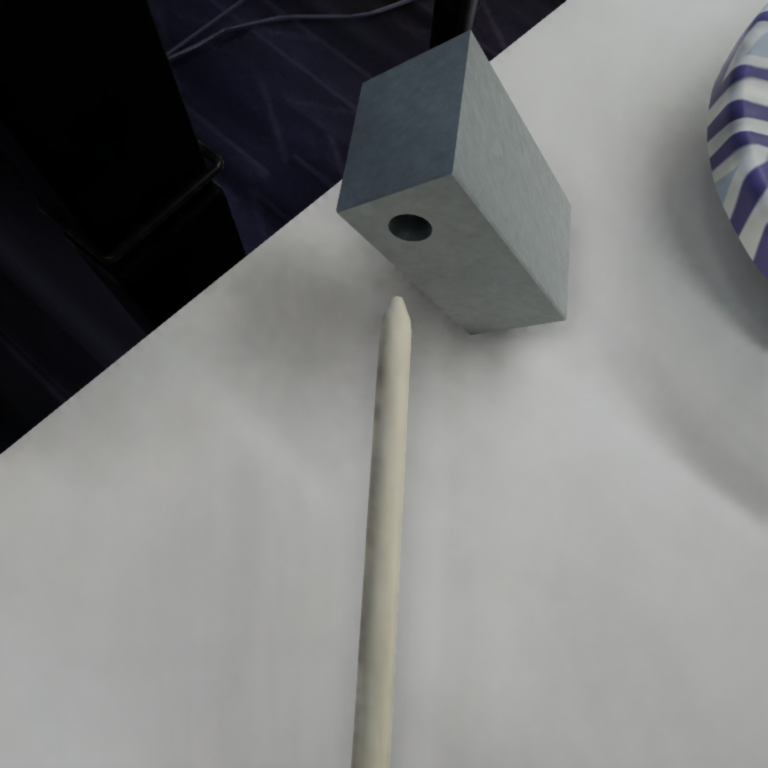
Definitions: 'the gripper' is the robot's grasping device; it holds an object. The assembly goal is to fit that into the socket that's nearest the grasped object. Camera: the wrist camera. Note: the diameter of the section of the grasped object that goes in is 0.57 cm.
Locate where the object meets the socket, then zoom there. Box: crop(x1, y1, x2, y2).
crop(310, 140, 590, 420)
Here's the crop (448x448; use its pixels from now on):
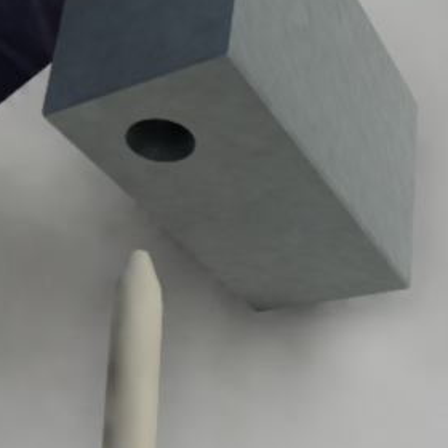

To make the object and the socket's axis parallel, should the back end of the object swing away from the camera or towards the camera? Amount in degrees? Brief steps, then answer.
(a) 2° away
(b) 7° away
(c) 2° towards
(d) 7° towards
If it were straight, the object would be seen about 61° from end-on
It's seen about 68° from end-on
Its back end leans 68 - 61 = 7° away from the camera, so its leading end points towards the camera
Answer: d

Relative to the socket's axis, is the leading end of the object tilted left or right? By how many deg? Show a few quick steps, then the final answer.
Leading end at (139, 253)
10 mm back along its center line: (134, 339)
If it were straight, that would be at (127, 334)
The difference has a component of 8.1 px right
At about 9.22 px/mm, that's 8.1 / 9.22 = 0.9 mm
Its back end leans asin(0.9 / 10) = 5° that way, so its leading end points left
Answer: 5° left

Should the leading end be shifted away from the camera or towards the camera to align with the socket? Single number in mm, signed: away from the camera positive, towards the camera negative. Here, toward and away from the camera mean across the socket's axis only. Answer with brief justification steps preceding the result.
Leading end at (139, 253), socket at (160, 141)
Gap along the axis ≈ 16.4 mm
Pushed straight in, it lands at (158, 131)
Its miss has a component of 9.4 px towards the camera
Scale that way ≈ 5.09 px/mm
Offset = 9.4 / 5.09 = 1.8 mm
Answer: 1.8
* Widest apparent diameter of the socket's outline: 71 px
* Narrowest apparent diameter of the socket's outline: 43 px
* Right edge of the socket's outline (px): (195, 146)
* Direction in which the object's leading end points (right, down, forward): [0.06, -0.97, 0.24]
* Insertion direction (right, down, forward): [0.14, -0.93, 0.35]
